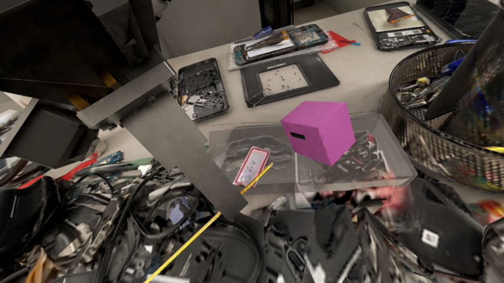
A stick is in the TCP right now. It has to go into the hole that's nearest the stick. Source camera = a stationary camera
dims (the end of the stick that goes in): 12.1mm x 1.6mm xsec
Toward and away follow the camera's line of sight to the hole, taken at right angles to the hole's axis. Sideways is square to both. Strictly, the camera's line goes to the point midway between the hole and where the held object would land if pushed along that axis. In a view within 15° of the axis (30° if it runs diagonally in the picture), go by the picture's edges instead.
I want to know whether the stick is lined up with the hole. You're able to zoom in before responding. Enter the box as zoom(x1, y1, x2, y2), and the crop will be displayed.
zoom(240, 120, 340, 220)
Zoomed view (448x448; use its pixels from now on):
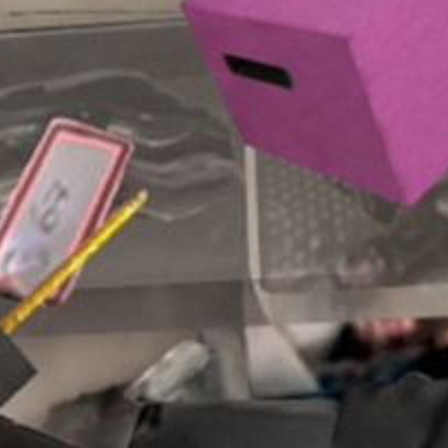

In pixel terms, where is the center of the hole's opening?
[256, 70]

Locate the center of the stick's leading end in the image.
[144, 192]

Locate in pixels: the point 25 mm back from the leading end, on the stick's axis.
[31, 297]

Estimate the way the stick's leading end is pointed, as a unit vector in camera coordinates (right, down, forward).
[0.73, -0.63, 0.26]

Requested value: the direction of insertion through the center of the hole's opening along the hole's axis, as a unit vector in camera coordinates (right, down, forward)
[0.74, -0.61, 0.28]

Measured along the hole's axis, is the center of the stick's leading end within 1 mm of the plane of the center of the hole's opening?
No

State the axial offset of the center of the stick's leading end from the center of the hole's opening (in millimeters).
28.6 mm

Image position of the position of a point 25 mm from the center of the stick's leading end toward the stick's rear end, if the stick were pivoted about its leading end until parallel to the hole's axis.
[29, 295]

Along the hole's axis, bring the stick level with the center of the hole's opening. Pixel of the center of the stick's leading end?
[261, 87]

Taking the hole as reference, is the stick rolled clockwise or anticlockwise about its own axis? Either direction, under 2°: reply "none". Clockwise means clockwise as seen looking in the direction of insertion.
Anticlockwise

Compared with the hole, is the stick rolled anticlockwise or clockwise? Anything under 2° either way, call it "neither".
Anticlockwise

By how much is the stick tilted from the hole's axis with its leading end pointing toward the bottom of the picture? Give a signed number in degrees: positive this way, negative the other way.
-1.2

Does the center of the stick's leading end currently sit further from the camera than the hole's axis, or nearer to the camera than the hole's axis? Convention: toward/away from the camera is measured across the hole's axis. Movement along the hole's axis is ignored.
Further

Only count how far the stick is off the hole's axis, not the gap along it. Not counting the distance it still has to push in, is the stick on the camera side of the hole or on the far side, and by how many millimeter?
On the far side, 3.0 mm.
